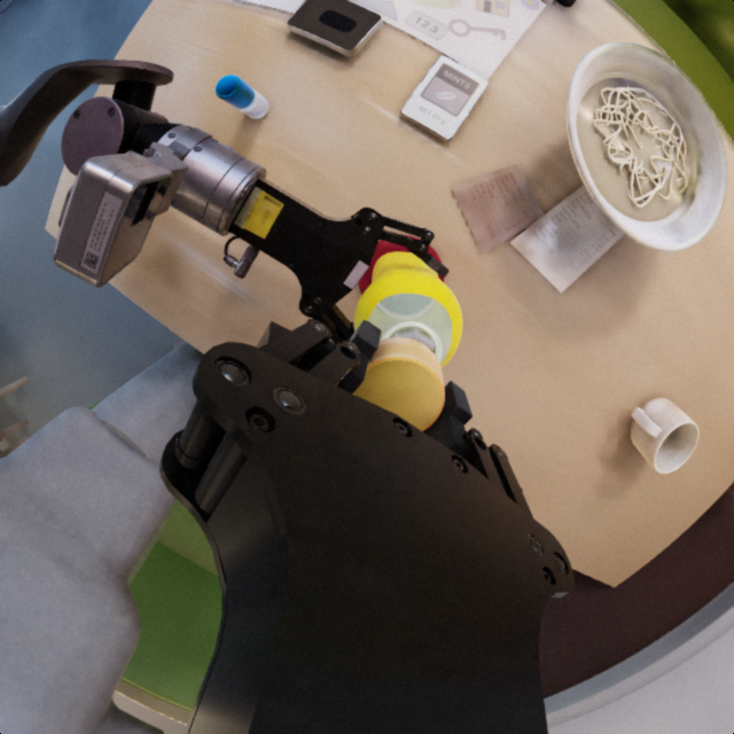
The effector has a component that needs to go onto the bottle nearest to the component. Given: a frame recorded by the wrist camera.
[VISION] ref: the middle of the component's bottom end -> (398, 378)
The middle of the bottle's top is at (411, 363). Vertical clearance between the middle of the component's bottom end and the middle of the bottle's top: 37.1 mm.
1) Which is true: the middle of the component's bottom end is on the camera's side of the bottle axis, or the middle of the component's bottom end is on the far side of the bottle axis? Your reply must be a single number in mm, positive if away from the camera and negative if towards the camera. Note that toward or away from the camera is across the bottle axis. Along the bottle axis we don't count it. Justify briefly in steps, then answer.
Leading end at (398, 378), bottle at (411, 363)
Gap along the axis ≈ 37.1 mm
Pushed straight on, it lands at (398, 343)
Its miss has a component of 20.0 px towards the camera
Scale that way ≈ 2.04 px/mm
Offset = 20.0 / 2.04 = 9.8 mm
So: -9.8
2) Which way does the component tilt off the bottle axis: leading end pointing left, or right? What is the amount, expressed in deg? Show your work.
Leading end at (398, 378)
10 mm back along its center line: (397, 391)
If it were straight, that would be at (398, 390)
The difference has a component of 0.3 px left
At about 3.0 px/mm, that's 0.3 / 3.0 = 0.1 mm
Its tail end leans asin(0.1 / 10) = 1° that way, so its leading end points right
So: 1 deg right
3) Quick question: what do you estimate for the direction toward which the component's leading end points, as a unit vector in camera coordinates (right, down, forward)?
[0.09, -0.40, 0.91]
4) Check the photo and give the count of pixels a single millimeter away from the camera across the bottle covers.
2.0
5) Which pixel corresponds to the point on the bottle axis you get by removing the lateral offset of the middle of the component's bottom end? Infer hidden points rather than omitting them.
(414, 401)
